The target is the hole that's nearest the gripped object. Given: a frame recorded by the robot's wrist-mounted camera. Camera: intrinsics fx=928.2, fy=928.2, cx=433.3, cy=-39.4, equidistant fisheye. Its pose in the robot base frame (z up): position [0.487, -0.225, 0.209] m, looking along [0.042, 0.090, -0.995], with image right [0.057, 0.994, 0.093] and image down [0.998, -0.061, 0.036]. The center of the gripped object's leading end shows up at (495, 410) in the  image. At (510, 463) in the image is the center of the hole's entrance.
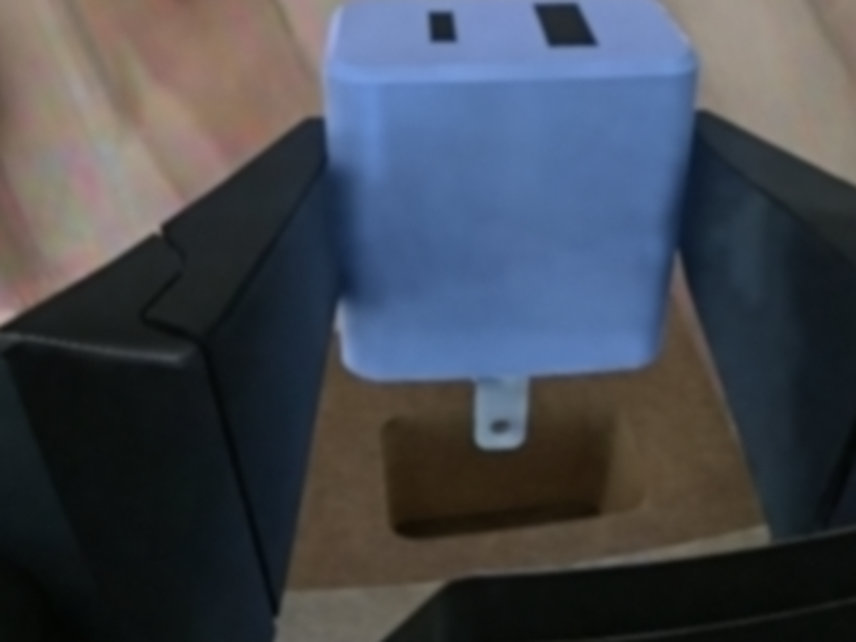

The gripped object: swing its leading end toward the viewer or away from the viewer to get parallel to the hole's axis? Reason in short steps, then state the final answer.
If it were straight, the gripped object would be seen about 38° from end-on
It's seen about 45° from end-on
Its rear end leans 45 - 38 = 7° away from the viewer, so its leading end points toward the viewer
Final answer: Away
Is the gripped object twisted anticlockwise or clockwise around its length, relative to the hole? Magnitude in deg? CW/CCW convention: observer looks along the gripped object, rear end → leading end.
Clockwise, 4°
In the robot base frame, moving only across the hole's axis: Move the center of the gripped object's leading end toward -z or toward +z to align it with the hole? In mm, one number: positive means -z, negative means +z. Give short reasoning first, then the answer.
Move to the right ≈ 2.6 mm, along [0.08, 0.98, 0.19]
Move away from the viewer ≈ 5.7 mm, along [-0.36, 0.20, -0.91]
z: 2.6 × 0.19 + 5.7 × -0.91 = -4.7 mm
Final answer: 4.7
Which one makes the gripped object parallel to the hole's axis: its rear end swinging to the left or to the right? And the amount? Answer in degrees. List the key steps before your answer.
Leading end at (495, 410)
50 mm back along its center line: (506, 79)
If it were straight, that would be at (505, 106)
The difference has a component of 0.2 px to the left
At about 9.45 px/mm, that's 0.2 / 9.45 = 0.0 mm
Its rear end leans asin(0.0 / 50) = 0° that way
Final answer: 0°
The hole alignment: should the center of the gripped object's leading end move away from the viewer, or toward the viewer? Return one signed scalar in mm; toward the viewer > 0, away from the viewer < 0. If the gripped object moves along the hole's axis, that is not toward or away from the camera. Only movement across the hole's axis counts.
-5.7
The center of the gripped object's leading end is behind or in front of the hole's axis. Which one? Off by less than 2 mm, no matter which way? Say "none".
In front
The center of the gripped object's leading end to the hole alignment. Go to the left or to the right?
Right
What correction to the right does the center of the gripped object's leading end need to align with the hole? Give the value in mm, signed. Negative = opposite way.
2.6
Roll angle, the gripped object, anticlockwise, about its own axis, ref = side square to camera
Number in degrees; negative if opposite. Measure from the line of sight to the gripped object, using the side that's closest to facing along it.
6
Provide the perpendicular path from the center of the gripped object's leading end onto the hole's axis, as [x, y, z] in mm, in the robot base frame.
[-1.9, 3.7, -4.7]
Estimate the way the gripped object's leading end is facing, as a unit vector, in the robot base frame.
[0.96, -0.02, -0.26]
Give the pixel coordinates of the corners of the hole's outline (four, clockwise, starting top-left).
(375, 416), (616, 389), (656, 506), (386, 542)
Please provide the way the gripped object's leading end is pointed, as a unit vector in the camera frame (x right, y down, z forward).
[0.01, 0.95, 0.30]
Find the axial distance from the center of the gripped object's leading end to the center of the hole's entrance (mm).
20.9 mm
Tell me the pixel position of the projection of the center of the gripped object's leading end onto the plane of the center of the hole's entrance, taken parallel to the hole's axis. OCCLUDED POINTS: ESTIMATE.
(491, 492)
